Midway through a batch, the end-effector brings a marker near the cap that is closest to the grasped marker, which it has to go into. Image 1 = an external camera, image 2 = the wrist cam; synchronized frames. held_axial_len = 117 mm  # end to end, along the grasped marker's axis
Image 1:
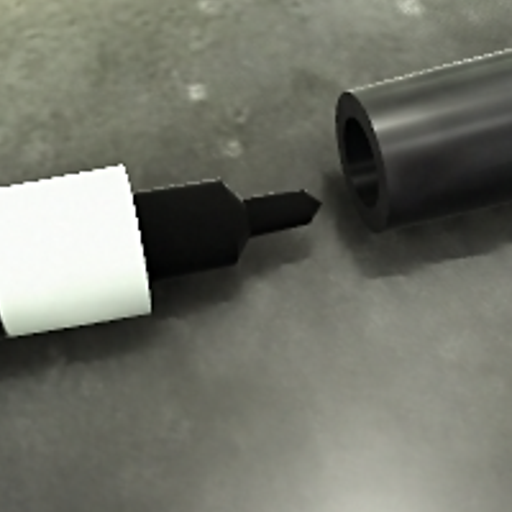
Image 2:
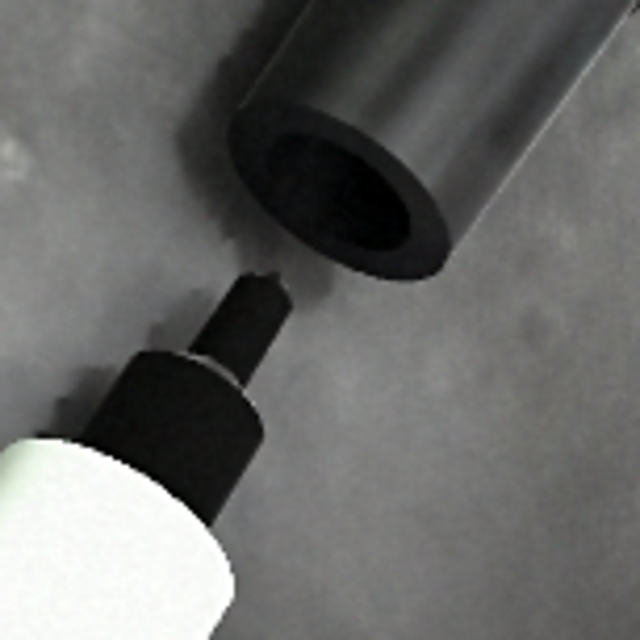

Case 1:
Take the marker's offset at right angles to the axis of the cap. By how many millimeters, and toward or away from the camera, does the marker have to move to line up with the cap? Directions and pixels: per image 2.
3.6 mm toward the camera.

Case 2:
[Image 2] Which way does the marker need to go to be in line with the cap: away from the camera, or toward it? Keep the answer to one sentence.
It needs to go toward the camera.

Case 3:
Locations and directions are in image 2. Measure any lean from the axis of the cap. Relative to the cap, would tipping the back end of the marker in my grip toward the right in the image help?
No

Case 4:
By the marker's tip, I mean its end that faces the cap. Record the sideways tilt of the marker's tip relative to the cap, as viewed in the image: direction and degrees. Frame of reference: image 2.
Left, 2°

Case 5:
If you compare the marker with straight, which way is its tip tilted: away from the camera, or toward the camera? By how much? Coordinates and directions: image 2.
Away from the camera, 4 degrees

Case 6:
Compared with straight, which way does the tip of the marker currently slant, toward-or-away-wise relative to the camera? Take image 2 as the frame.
Away from the camera

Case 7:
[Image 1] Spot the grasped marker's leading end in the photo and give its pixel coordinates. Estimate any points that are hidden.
[322, 203]

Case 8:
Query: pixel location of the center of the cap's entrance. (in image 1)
[360, 162]

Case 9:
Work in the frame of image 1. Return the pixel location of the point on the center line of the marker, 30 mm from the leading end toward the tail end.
[52, 254]

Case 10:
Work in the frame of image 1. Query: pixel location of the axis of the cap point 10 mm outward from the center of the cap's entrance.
[274, 183]

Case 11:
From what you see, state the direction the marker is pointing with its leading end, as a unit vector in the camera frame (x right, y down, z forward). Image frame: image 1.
[0.97, -0.17, 0.15]

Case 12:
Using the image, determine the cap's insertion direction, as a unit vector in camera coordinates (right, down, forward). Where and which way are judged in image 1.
[0.97, -0.22, 0.10]

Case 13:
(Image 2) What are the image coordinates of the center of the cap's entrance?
[337, 192]

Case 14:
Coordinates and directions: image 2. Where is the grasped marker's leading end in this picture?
[279, 271]

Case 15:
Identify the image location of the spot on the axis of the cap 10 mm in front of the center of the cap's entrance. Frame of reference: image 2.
[254, 310]

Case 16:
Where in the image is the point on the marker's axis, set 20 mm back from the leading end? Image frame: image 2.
[121, 517]

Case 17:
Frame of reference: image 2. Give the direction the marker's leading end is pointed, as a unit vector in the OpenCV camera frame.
[0.47, -0.67, 0.58]

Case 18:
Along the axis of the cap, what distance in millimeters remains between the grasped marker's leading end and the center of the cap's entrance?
5.0 mm

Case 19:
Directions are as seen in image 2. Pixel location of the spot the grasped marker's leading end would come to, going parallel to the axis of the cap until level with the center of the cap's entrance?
[319, 214]

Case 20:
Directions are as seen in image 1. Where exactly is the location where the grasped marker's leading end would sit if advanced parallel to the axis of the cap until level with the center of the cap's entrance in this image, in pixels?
[364, 192]
